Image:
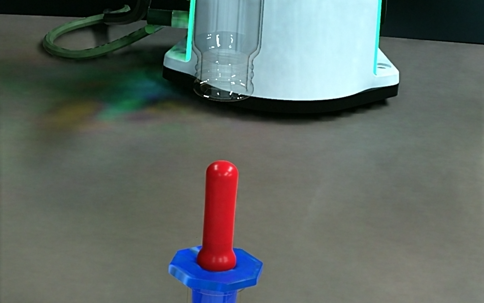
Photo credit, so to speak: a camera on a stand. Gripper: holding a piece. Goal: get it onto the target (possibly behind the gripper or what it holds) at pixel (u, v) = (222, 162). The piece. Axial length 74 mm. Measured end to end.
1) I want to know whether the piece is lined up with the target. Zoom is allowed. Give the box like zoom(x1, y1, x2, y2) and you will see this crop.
zoom(150, 10, 340, 200)
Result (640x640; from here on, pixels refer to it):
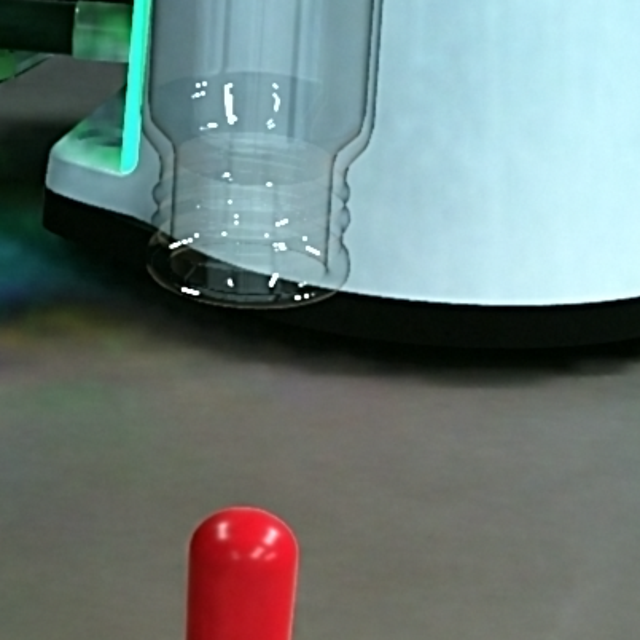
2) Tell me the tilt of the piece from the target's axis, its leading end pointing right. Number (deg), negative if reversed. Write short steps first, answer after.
Leading end at [247, 274]
30 mm back along its center line: [262, 23]
If it were straight, that would be at [264, 19]
The difference has a component of 1.7 px left
At about 8.92 px/mm, that's 1.7 / 8.92 = 0.2 mm
Its upper end leans asin(0.2 / 30) = 0° that way
=> 0
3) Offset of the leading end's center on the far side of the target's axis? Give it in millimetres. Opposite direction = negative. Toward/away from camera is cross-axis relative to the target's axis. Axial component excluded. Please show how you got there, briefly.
Leading end at [247, 274], target at [245, 512]
Gap along the axis ≈ 27.9 mm
Pushed straight on, it lands at [232, 503]
Its miss has a component of 8.6 px to the far side
Scale that way ≈ 2.98 px/mm
Offset = 8.6 / 2.98 = 2.9 mm
=> 2.9
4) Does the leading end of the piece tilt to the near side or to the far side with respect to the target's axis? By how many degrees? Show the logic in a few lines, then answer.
Leading end at [247, 274]
30 mm back along its center line: [262, 23]
If it were straight, that would be at [264, 19]
The difference has a component of 3.9 px to the near side
At about 2.22 px/mm, that's 3.9 / 2.22 = 1.8 mm
Its upper end leans asin(1.8 / 30) = 3° that way, so its leading end points to the far side
=> Far side, 3°
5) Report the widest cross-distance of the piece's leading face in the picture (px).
203 px
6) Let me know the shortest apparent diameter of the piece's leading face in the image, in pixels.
72 px
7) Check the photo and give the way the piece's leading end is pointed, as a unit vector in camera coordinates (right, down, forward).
[-0.06, 0.92, 0.39]
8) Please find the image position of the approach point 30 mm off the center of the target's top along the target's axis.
[262, 265]
